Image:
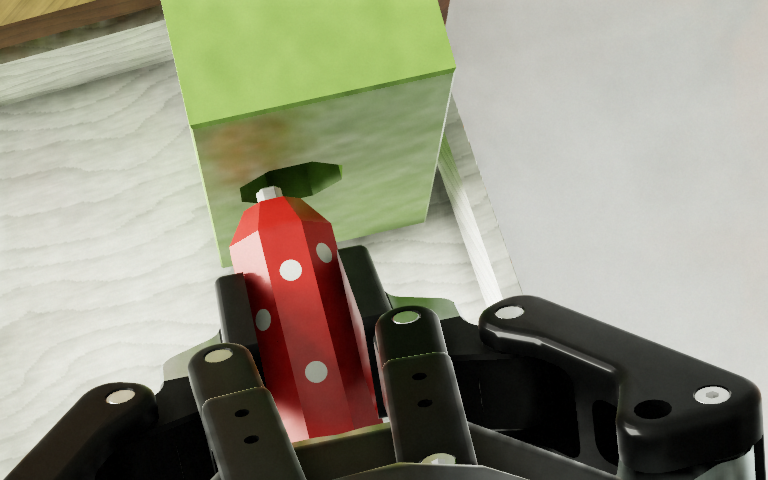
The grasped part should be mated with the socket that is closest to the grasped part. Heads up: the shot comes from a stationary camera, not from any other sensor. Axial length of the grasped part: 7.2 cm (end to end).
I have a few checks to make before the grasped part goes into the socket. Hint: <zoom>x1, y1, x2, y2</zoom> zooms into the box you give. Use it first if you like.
<zoom>10, 20, 470, 480</zoom>
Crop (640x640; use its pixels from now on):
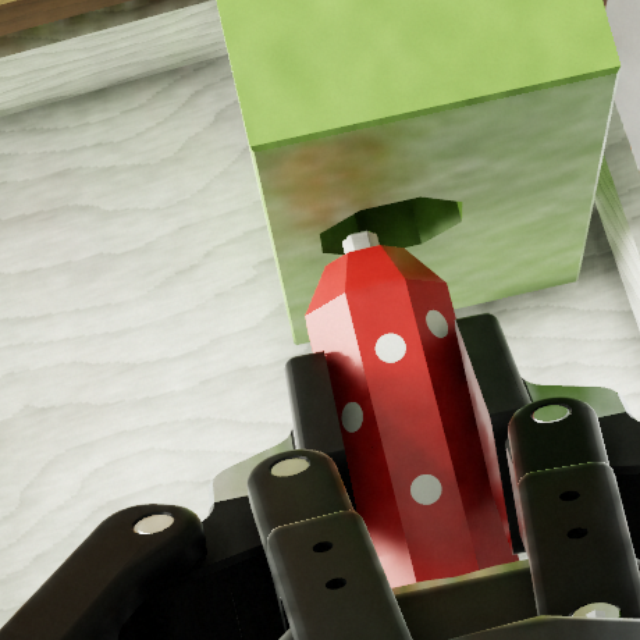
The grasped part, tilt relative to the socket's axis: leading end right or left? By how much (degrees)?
Left, 0.5°
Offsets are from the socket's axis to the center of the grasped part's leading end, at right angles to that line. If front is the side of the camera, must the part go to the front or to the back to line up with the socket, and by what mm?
To the back, 3.4 mm.
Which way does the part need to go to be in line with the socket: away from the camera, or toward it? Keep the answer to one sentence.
It needs to go away from the camera.
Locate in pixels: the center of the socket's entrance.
(391, 227)
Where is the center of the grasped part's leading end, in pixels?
(359, 237)
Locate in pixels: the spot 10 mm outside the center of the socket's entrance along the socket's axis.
(406, 287)
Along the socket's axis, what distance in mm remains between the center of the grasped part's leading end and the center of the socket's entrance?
1.4 mm
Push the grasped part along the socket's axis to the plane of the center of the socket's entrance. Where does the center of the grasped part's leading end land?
(357, 228)
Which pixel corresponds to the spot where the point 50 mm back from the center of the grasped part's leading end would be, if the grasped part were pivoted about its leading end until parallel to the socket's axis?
(433, 547)
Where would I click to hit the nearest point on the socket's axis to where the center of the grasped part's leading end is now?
(394, 236)
